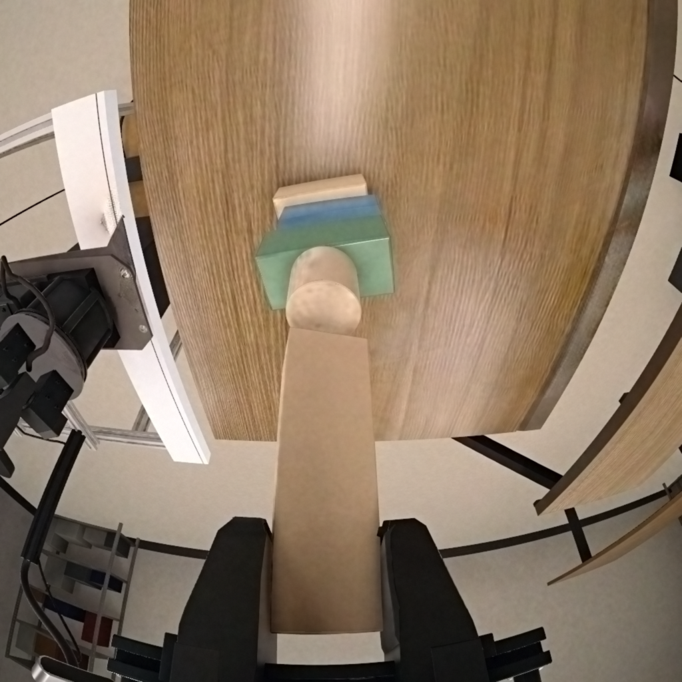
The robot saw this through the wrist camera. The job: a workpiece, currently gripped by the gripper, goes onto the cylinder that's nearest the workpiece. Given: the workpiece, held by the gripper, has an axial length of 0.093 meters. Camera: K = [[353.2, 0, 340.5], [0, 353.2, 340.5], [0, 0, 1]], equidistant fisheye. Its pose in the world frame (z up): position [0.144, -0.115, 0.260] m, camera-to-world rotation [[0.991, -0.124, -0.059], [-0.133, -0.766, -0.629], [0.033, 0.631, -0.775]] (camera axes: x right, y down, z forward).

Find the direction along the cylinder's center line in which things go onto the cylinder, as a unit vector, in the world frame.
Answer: [0.00, 0.00, -1.00]

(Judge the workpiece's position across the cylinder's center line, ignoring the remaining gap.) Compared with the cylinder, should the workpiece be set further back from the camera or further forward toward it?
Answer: Further forward

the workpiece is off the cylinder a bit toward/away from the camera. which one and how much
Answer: away, 6.6 mm

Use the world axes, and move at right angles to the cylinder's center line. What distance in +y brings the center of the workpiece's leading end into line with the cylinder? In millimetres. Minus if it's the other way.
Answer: 6.6

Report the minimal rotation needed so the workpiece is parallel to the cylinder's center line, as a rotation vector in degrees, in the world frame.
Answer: [-6, 1, 0]

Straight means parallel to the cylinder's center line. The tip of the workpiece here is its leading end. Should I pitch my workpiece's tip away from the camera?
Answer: Yes.

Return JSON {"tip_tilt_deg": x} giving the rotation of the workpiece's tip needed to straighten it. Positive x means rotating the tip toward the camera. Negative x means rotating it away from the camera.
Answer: {"tip_tilt_deg": -6}

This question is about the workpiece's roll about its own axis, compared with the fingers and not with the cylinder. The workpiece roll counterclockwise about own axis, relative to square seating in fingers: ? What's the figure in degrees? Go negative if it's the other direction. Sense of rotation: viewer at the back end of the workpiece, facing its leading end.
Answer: -13

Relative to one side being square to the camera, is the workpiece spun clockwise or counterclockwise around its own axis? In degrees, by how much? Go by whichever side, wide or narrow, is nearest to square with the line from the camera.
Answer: 12° clockwise
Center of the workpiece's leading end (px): [323, 350]
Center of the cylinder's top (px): [323, 315]
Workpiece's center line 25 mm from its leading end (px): [324, 407]
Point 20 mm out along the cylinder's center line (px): [323, 349]
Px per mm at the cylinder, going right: 2.6
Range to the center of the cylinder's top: 13.4 cm
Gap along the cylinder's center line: 12.8 mm
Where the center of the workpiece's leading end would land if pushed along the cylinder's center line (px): [324, 328]
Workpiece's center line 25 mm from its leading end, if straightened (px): [323, 402]
